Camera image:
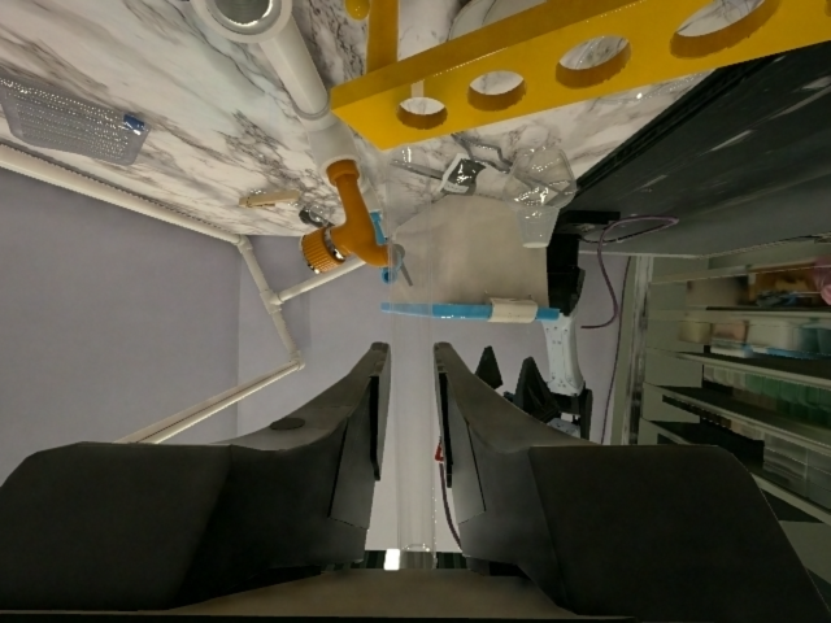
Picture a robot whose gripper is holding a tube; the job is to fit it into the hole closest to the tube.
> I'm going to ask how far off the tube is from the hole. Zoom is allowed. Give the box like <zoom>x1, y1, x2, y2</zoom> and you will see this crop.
<zoom>210, 70, 470, 330</zoom>
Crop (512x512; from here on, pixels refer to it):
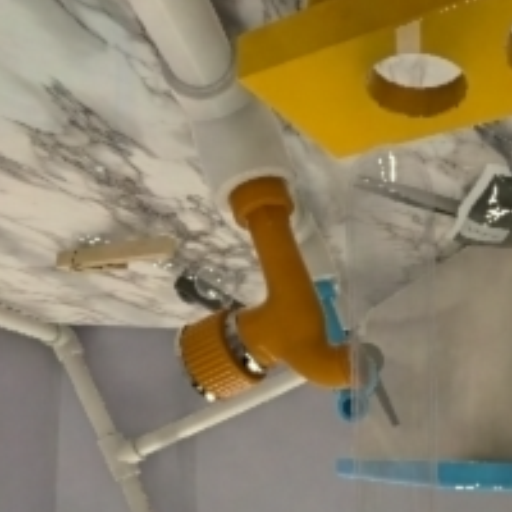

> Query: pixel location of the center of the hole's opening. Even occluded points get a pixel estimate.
(417, 88)

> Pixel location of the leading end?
(388, 148)

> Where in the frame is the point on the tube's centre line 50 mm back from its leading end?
(393, 377)

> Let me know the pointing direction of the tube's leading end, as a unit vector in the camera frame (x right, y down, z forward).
[-0.02, -0.99, -0.11]

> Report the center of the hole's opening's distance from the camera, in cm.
15.9 cm

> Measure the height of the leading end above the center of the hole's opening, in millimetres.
13 mm

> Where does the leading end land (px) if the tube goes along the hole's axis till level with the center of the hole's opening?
(390, 88)

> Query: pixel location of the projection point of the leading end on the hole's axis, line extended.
(414, 147)

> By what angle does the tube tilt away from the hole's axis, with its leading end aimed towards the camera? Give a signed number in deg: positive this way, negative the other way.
+5

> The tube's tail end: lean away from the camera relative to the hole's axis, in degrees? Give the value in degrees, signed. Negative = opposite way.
+5

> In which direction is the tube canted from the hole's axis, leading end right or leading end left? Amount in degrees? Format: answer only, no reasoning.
left, 4 degrees
